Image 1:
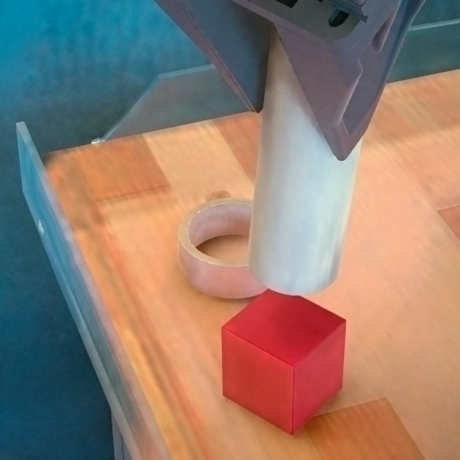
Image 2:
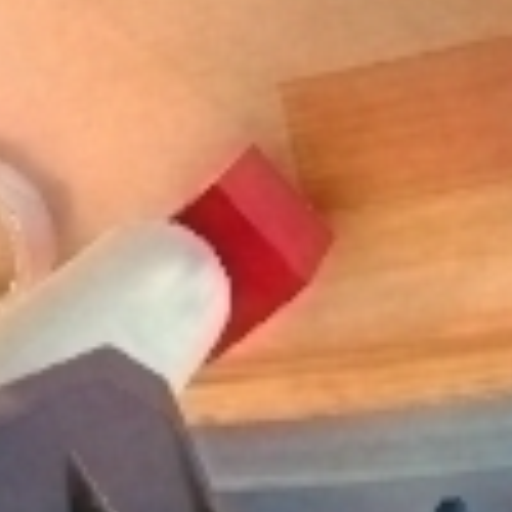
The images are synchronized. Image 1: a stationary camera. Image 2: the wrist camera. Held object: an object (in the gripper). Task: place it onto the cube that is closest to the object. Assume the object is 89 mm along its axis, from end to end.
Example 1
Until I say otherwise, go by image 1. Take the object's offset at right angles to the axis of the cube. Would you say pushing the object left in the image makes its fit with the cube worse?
No
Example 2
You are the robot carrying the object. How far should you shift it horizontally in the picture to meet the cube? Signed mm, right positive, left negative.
-2 mm
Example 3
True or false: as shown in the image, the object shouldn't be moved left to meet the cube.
False
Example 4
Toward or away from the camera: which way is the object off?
Away from the camera
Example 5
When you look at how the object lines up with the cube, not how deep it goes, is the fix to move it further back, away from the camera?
No
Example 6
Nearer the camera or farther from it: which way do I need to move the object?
Nearer the camera.
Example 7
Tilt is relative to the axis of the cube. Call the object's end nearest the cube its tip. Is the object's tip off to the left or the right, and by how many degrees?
The left, 4.3°
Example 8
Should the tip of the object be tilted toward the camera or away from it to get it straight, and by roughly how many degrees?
Toward the camera, 2.8°
